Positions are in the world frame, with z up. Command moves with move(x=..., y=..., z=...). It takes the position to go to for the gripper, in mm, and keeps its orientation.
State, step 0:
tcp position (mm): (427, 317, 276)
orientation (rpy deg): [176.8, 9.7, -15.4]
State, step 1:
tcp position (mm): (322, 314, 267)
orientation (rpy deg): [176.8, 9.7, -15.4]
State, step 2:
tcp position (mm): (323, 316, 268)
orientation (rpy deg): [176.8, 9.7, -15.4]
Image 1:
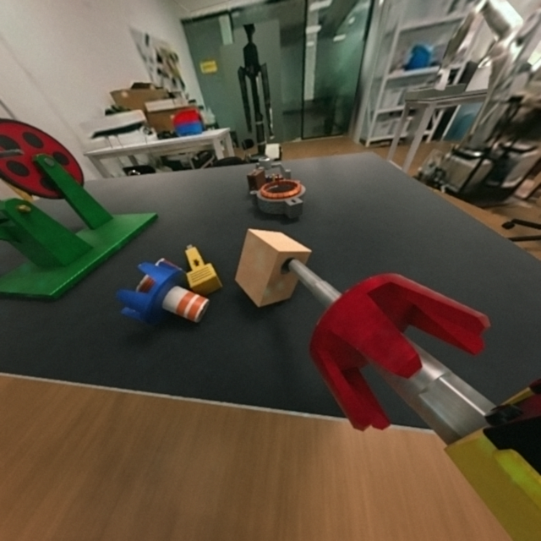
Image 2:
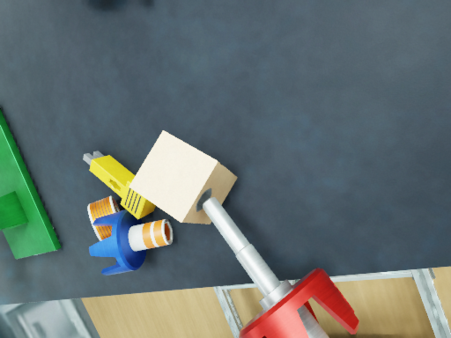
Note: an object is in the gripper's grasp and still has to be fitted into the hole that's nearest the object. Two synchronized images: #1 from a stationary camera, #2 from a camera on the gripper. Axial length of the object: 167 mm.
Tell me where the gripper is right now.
(323, 316, 268)
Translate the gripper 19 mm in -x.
move(x=304, y=316, z=268)
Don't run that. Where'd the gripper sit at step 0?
(427, 317, 276)
